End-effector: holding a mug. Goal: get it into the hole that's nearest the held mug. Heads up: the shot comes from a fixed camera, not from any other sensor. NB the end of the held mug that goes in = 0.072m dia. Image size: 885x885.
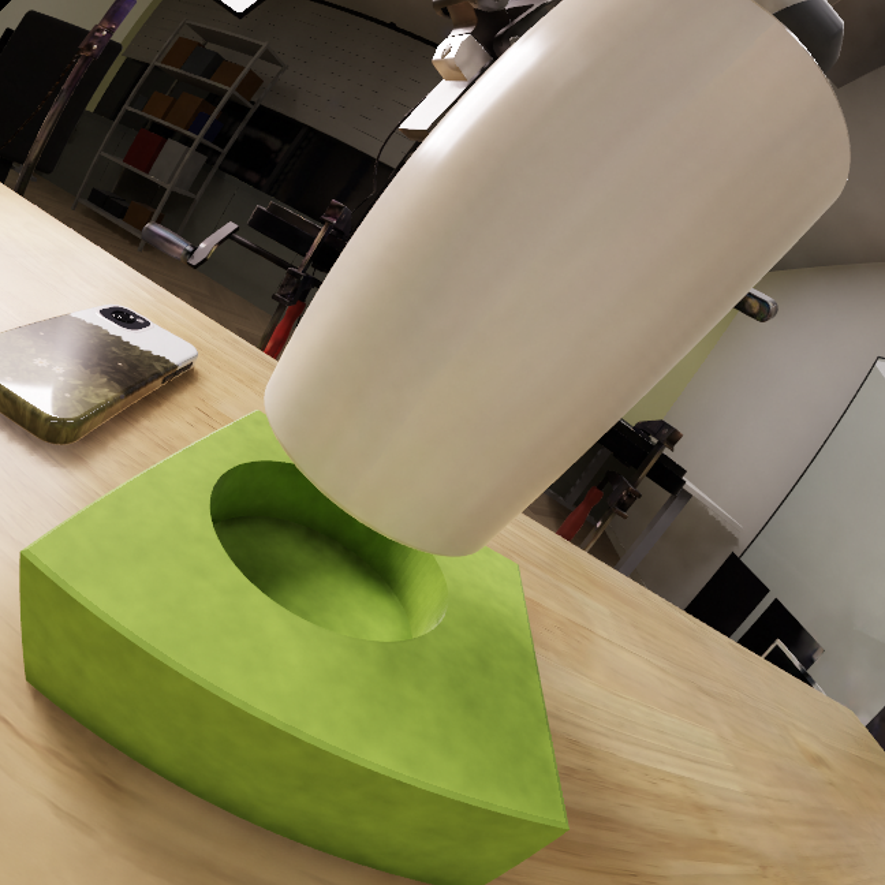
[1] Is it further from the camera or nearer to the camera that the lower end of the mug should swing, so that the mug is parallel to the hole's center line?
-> nearer
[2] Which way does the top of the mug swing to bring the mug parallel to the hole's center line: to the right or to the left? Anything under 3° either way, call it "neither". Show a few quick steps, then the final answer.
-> Lower end at (380, 459)
50 mm back along its center line: (507, 301)
If it were straight, that would be at (489, 288)
The difference has a component of 21.6 px to the right
At about 4.24 px/mm, that's 21.6 / 4.24 = 5.1 mm
Its top leans asin(5.1 / 50) = 6° that way, so its lower end points to the left
Final answer: left
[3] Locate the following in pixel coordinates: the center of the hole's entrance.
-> (335, 538)
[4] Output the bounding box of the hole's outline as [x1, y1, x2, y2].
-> [209, 460, 448, 640]
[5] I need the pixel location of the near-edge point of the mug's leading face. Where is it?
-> (345, 516)
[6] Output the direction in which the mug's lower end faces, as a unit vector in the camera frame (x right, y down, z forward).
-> [-0.65, 0.72, 0.25]
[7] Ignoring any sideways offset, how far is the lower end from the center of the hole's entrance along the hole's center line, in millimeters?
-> 26.7 mm
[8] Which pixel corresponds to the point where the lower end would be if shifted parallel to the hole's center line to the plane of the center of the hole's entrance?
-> (334, 538)
